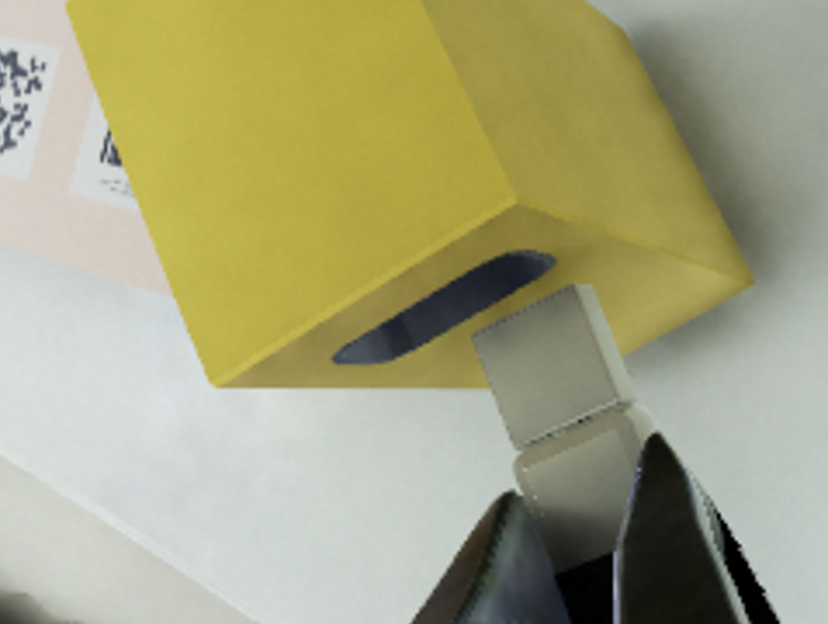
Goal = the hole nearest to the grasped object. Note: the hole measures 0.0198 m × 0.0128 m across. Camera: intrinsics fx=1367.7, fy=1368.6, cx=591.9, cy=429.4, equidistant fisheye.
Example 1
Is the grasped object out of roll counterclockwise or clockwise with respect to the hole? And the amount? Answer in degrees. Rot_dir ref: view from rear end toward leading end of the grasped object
Counterclockwise, 4°

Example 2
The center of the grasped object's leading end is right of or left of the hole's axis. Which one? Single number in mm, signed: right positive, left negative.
7

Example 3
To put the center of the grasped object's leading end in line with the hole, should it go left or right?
Left

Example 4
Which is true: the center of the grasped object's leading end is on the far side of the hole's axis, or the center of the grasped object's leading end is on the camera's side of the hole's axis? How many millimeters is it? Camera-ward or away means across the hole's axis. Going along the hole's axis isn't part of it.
Far side, 4 mm

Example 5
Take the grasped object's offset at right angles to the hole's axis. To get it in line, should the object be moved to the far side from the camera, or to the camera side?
To the camera side, 4 mm.

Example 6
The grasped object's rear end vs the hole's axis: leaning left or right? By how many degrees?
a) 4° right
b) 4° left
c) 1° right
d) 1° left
b
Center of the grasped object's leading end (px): (530, 309)
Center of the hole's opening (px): (444, 310)
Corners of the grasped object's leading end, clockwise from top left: (467, 334), (574, 280), (593, 283), (489, 335)
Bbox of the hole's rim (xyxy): [327, 251, 558, 361]
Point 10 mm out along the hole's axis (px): (489, 407)
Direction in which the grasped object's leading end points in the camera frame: [-0.36, -0.92, 0.11]
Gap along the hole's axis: 3 mm
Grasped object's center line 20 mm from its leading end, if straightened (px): (621, 500)
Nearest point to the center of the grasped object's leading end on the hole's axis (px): (456, 334)
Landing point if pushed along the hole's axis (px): (519, 285)
